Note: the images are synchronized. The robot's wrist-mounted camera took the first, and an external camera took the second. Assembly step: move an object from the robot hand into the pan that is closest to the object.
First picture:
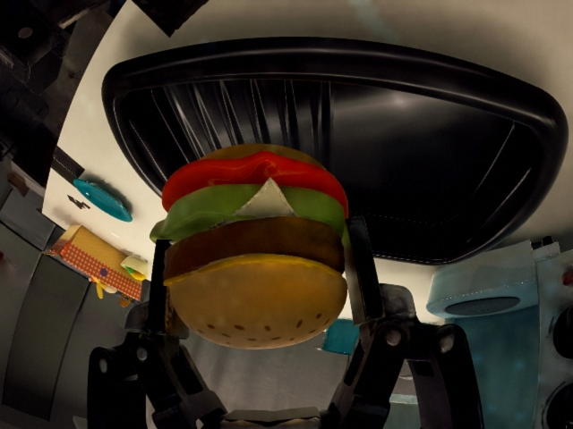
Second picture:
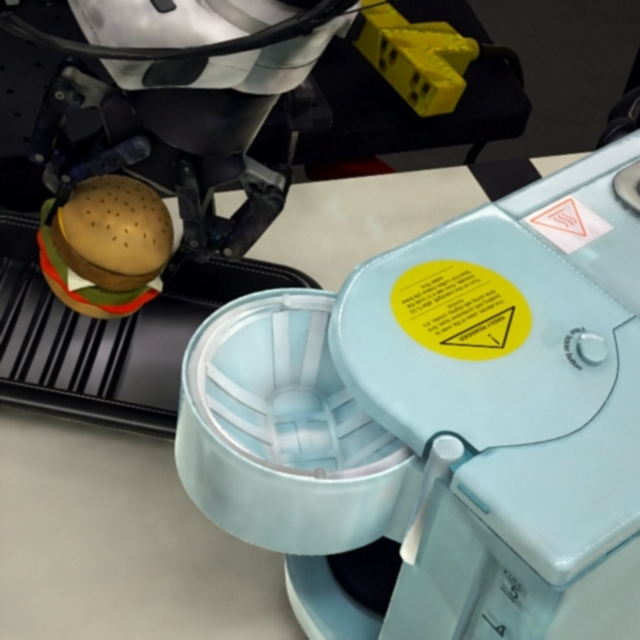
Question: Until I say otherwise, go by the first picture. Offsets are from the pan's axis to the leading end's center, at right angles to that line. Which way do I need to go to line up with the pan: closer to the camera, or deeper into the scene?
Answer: Deeper into the scene.
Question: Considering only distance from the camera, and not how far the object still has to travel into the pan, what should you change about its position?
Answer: Move it farther from the camera
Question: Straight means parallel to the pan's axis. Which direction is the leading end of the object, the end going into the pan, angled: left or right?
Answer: left
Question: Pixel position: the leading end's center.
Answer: (257, 196)
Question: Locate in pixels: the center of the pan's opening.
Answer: (312, 190)
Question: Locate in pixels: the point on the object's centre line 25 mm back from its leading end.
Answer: (258, 248)
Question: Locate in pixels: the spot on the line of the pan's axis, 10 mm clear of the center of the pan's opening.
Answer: (308, 206)
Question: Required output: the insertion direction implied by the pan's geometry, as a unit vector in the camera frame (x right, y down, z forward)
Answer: [0.24, -0.83, 0.50]
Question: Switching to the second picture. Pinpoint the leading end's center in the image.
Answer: (93, 272)
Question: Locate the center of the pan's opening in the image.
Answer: (121, 318)
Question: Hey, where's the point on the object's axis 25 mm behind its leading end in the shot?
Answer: (107, 247)
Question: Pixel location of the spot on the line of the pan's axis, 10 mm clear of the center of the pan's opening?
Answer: (122, 306)
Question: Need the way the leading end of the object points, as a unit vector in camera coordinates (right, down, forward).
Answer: [-0.42, 0.55, 0.72]
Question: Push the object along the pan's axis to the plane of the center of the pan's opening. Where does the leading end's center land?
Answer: (92, 294)
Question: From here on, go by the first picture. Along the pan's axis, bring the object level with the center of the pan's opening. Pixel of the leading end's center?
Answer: (268, 166)
